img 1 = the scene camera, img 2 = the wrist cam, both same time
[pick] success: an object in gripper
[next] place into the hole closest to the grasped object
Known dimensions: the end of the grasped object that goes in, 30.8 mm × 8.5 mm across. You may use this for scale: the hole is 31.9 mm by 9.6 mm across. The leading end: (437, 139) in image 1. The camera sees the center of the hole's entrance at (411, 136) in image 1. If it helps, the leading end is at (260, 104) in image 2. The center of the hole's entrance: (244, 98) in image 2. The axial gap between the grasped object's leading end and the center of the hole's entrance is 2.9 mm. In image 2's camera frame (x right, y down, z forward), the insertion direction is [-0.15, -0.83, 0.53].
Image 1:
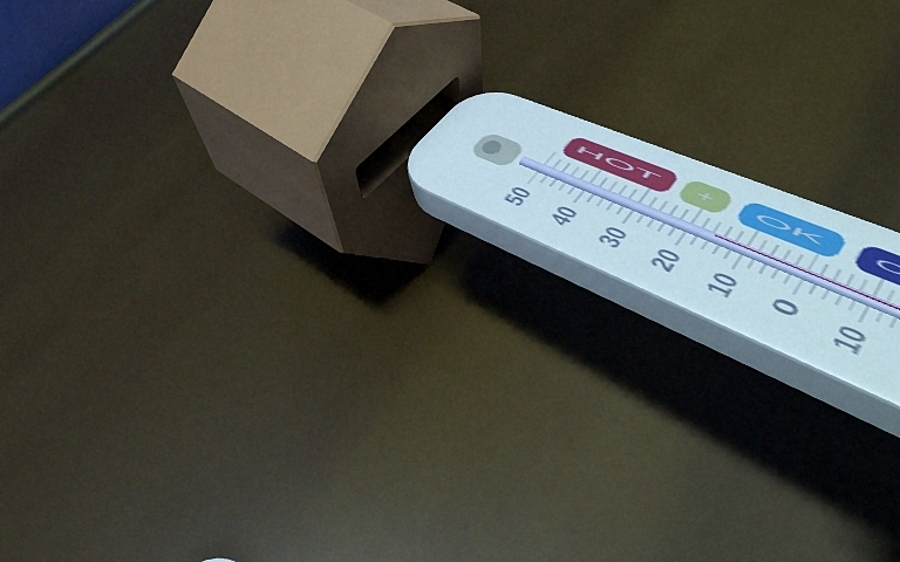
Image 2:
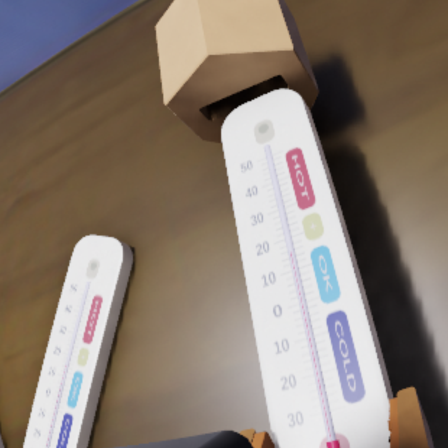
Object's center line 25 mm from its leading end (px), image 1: (537, 180)
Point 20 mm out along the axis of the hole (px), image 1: (488, 180)
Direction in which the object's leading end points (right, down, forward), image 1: [-0.78, -0.41, 0.47]
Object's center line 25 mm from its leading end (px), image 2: (274, 159)
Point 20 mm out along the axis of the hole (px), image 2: (254, 146)
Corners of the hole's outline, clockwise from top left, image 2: (197, 109), (280, 73), (290, 88), (210, 121)
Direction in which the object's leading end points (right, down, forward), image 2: [-0.13, -0.76, 0.63]
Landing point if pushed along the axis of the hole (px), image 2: (259, 98)
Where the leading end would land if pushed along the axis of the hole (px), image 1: (426, 133)
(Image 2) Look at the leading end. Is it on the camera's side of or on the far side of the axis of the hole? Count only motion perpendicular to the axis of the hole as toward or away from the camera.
Far side
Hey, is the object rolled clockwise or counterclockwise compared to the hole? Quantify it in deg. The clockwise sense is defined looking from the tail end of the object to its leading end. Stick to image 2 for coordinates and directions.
0°
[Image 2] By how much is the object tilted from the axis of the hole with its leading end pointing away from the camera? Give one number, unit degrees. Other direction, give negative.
7
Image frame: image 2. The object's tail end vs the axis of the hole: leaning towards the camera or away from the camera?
Towards
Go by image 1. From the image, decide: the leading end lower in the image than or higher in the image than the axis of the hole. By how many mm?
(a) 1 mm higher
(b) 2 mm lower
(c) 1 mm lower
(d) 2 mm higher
d
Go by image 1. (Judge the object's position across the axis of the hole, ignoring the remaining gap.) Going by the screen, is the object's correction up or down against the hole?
The correction is down on the screen.
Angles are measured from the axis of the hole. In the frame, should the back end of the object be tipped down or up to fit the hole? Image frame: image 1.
down
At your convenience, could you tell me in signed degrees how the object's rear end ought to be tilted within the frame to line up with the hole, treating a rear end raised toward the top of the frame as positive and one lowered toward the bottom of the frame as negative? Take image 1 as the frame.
-6°
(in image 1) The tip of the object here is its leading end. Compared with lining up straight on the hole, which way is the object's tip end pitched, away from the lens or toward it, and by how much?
Away from the lens, 5°
